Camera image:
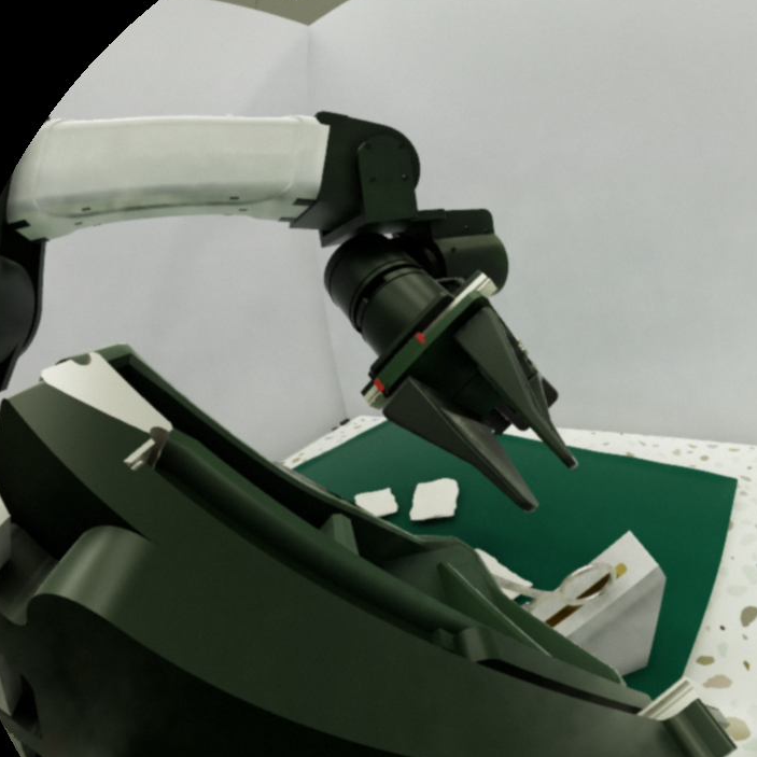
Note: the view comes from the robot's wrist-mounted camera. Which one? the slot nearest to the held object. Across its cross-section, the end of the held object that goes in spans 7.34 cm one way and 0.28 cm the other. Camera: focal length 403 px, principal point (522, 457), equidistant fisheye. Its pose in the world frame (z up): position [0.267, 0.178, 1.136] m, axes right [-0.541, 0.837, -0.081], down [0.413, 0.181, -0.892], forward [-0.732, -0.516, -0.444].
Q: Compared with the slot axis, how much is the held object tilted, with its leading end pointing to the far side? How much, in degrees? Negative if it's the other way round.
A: -14
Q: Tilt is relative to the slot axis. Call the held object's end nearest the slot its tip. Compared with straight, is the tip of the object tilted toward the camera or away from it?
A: The tip is tilted 14° toward the camera.
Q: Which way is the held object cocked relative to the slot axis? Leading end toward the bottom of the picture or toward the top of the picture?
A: Down
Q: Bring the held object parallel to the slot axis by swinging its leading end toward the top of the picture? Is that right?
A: Yes
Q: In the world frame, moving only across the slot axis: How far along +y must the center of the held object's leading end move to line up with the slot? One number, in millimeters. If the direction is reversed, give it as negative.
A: -5.8
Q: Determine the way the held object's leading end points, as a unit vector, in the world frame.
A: [-0.54, 0.27, -0.80]
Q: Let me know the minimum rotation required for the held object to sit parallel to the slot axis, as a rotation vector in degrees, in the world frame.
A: [-12, 6, 10]
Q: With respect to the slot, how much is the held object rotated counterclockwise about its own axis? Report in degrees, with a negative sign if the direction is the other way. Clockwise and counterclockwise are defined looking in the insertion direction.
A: 1
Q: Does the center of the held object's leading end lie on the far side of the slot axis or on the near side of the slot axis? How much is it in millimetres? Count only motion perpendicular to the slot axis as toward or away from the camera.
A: 5.6 mm to the near side
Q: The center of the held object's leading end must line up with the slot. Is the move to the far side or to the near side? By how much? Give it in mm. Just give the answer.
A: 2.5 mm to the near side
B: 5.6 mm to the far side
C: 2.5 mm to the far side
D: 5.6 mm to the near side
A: B
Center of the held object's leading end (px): (562, 625)
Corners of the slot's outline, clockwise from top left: (491, 659), (613, 568), (619, 576), (496, 666)
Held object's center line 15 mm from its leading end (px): (545, 618)
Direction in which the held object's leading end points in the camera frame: [0.58, 0.53, 0.61]
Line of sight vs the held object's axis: 34°
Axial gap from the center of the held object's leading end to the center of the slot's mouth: 1.9 mm
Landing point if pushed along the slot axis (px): (564, 625)
